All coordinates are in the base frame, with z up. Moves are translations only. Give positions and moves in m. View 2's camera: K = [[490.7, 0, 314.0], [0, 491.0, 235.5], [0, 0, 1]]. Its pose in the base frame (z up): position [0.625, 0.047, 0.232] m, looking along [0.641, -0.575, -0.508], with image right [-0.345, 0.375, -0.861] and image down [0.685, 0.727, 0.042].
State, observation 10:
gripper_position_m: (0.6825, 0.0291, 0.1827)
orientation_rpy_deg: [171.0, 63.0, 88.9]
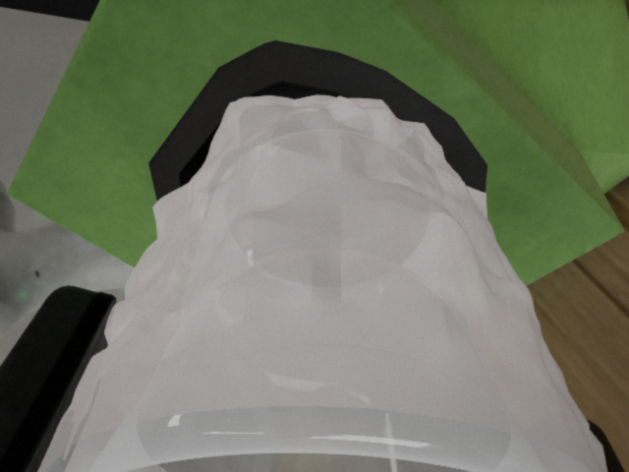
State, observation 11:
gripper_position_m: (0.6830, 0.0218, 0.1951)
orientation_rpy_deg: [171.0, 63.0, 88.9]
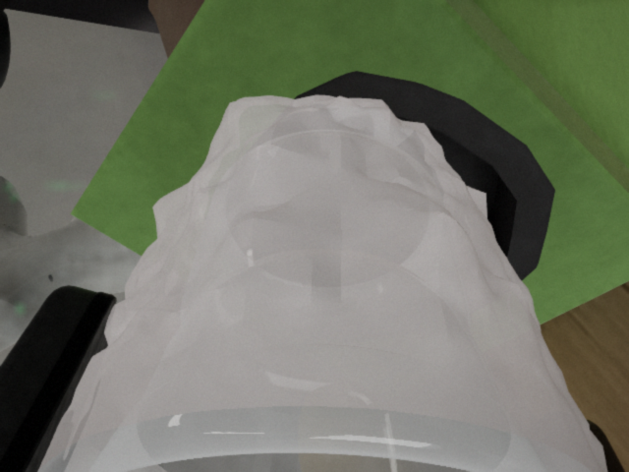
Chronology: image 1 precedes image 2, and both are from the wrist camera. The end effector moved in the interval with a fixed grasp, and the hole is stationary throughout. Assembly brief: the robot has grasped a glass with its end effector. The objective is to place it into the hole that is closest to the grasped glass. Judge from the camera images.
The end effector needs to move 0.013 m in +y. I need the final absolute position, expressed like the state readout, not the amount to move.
(0.6830, 0.0348, 0.1951)
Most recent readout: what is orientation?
[171.0, 63.0, 88.9]
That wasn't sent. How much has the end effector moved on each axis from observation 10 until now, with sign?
(0.0005, -0.0073, 0.0124)
